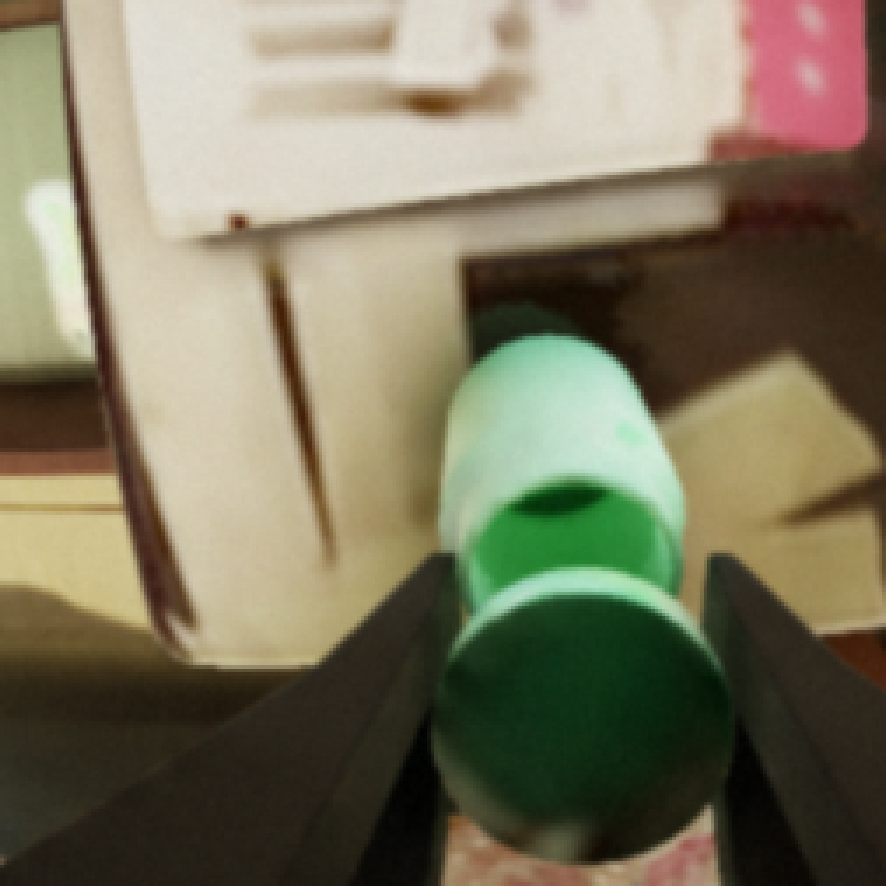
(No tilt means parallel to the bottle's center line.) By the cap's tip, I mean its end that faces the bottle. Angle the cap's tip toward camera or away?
toward
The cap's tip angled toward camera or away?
away
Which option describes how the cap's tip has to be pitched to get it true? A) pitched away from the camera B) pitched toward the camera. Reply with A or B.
B
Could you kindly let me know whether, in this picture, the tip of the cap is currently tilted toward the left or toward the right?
The tip is tilted toward the right.
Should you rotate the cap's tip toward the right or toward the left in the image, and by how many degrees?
Toward the left, 3°
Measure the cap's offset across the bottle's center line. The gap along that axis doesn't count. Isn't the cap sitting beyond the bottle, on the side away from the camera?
Yes
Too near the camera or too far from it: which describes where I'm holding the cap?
Too far from it.
